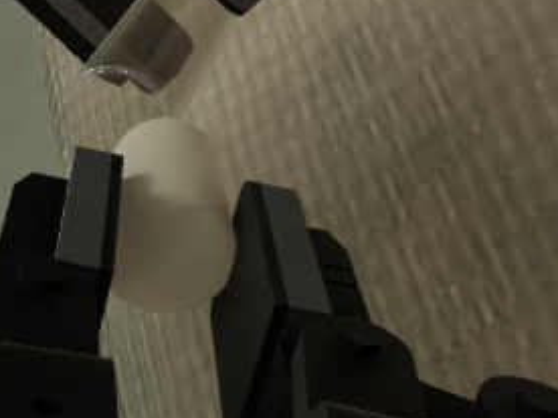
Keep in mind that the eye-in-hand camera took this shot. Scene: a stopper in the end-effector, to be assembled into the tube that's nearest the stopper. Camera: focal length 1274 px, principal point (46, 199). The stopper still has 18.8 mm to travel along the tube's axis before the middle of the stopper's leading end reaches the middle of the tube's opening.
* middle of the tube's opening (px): (114, 121)
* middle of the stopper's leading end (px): (164, 163)
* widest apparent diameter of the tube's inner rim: 102 px
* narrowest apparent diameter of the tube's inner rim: 87 px
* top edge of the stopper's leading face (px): (167, 115)
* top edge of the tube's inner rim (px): (115, 74)
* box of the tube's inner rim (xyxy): [65, 74, 163, 166]
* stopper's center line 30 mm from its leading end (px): (165, 256)
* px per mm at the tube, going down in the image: 5.2
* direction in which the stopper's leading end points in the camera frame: [0.08, -0.44, 0.89]
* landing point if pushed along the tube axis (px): (193, 113)
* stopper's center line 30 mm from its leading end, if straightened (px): (107, 262)
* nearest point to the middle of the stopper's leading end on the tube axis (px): (79, 170)
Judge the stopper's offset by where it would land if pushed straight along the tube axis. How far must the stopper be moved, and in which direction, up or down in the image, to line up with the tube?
3.8 mm down
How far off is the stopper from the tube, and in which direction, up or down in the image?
3.8 mm up
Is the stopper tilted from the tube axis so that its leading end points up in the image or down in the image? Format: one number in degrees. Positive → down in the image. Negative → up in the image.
3.7
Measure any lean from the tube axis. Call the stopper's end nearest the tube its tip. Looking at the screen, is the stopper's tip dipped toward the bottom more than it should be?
Yes
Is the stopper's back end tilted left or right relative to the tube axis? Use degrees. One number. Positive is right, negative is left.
15.1
